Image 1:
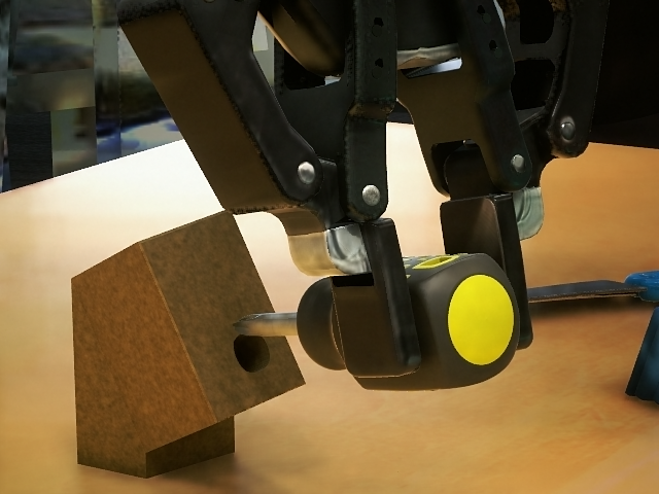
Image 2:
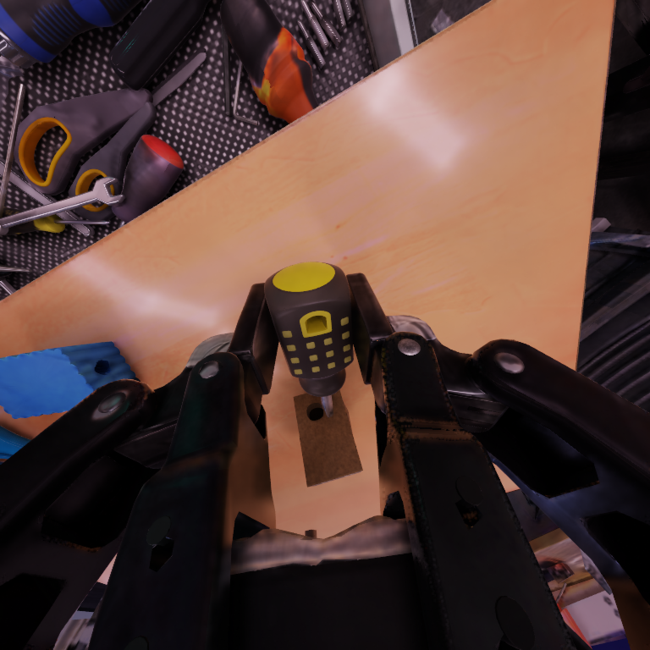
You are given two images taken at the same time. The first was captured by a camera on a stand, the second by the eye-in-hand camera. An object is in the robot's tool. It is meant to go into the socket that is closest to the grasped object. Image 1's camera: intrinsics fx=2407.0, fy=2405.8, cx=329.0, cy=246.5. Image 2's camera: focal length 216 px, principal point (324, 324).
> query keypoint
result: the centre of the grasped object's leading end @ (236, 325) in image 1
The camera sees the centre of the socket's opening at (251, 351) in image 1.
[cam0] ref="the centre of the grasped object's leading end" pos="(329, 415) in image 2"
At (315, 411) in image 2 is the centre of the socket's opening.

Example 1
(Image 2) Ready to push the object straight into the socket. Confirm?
No. Swing the object's tail end 14 deg down in the image, pivoting on its leading end. Move the object 10.6 mm left and 5.4 mm up in the image. Then slide it straight in.
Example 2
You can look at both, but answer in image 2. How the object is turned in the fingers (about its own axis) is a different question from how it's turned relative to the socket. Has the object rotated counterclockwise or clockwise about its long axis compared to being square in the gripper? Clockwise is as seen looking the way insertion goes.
Counterclockwise
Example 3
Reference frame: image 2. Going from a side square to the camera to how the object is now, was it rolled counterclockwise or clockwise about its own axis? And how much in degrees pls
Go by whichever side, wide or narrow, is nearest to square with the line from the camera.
Can't tell exactly from this view: probably between 5 deg counterclockwise and 33 deg counterclockwise. A closer look or another angle would help.
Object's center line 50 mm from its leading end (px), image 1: (355, 322)
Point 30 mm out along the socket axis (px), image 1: (314, 323)
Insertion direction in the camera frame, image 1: [-0.58, 0.28, 0.77]
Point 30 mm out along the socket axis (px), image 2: (308, 397)
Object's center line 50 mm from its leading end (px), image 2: (320, 363)
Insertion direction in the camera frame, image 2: [0.08, 0.58, 0.81]
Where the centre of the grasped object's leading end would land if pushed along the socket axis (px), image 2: (330, 419)
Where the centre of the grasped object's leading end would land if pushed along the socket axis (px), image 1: (215, 335)
